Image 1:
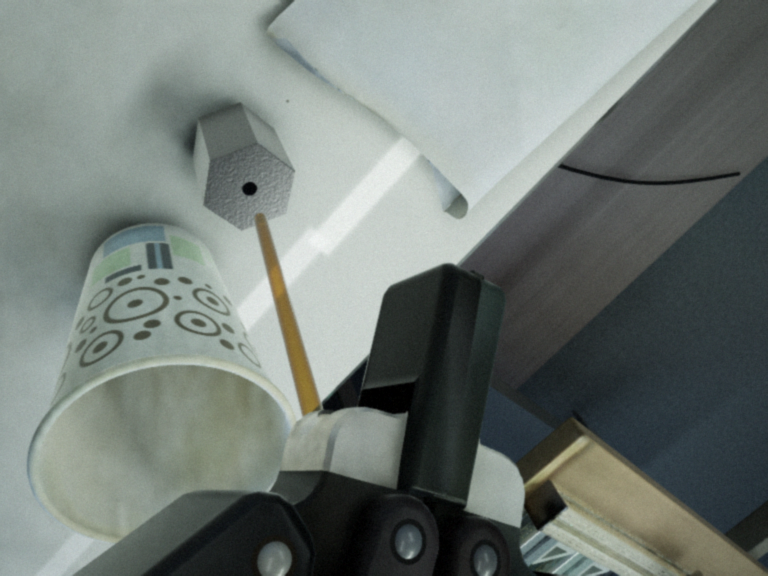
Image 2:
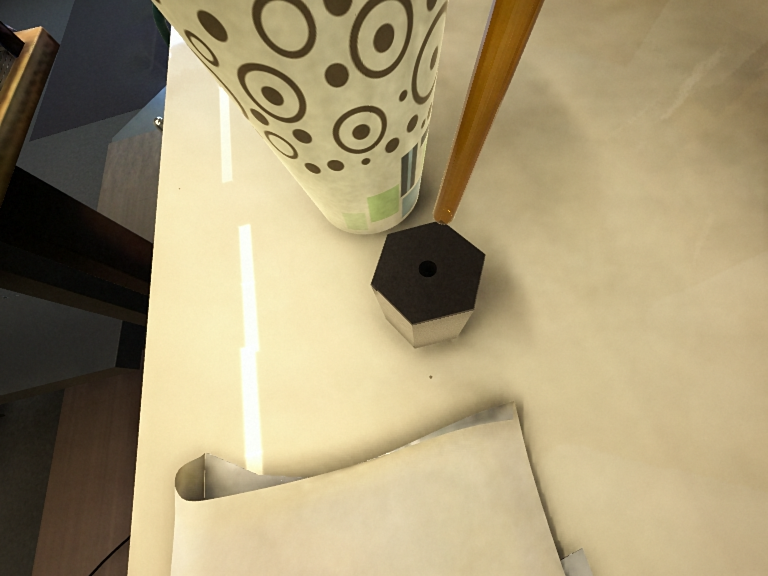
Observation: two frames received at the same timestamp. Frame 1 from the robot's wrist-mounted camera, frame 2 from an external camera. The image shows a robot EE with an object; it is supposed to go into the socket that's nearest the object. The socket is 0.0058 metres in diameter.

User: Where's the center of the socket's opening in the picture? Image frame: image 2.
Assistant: (427, 268)
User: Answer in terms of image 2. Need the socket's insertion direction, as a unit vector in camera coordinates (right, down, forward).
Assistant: [0.12, 0.35, 0.93]
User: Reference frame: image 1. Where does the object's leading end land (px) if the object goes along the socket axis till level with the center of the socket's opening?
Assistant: (247, 182)
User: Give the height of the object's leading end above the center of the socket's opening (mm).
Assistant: 29 mm
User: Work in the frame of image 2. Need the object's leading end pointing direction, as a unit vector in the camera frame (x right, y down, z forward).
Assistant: [0.00, 0.34, 0.94]
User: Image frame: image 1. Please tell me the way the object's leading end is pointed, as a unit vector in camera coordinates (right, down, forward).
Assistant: [-0.26, -0.46, 0.85]
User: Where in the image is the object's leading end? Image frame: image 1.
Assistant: (260, 218)
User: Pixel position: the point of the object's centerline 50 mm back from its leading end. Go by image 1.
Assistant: (277, 282)
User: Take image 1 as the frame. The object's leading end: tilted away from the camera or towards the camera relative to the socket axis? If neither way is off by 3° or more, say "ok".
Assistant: Away
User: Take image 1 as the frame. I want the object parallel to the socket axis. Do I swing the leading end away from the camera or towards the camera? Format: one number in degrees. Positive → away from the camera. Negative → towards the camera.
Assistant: -7
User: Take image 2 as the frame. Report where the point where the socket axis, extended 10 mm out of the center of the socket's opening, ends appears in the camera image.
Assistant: (428, 254)
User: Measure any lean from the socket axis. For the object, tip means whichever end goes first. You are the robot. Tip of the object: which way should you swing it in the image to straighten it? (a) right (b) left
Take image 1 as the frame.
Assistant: b
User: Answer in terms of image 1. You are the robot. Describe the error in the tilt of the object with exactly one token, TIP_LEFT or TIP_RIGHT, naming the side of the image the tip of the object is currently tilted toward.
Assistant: TIP_RIGHT
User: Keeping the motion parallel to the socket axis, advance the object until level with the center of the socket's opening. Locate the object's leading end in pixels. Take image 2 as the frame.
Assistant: (436, 271)
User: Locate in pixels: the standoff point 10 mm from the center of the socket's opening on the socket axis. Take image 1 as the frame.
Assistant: (253, 200)
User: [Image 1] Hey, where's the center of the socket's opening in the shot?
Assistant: (249, 188)
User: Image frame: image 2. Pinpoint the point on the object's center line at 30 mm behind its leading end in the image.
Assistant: (493, 72)
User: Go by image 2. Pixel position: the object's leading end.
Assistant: (442, 216)
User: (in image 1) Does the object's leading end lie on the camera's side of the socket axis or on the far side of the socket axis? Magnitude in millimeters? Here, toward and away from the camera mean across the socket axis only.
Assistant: Camera's side, 3 mm
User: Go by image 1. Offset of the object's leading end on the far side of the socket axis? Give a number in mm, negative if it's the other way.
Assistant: -3
